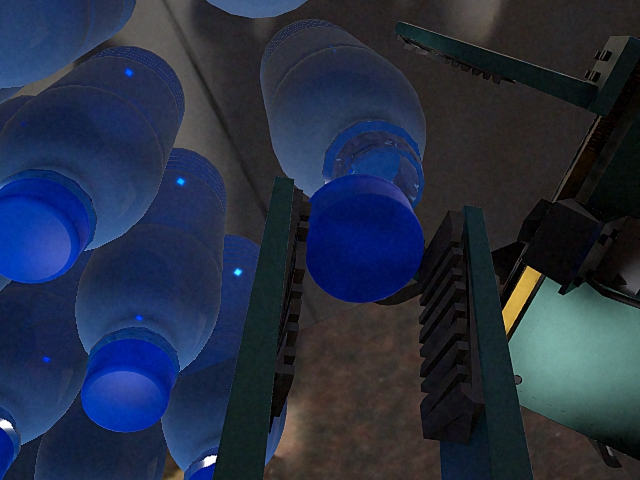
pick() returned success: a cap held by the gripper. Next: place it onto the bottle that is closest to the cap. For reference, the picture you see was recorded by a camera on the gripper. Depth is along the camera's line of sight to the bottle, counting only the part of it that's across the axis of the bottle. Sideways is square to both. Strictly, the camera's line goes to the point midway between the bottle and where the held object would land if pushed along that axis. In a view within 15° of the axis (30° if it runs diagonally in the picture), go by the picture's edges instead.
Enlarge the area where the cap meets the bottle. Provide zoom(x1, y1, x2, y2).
zoom(190, 90, 450, 350)
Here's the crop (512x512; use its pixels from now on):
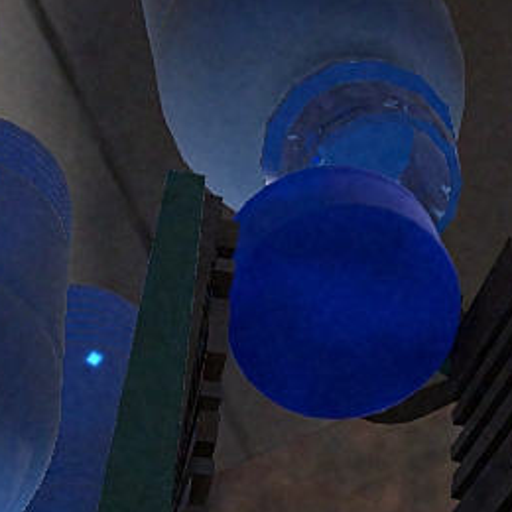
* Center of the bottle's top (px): (381, 191)
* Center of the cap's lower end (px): (328, 273)
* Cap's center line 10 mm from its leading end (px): (341, 308)
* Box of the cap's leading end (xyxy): [214, 165, 440, 372]
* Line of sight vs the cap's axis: 26.7°
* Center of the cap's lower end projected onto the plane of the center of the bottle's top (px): (297, 203)
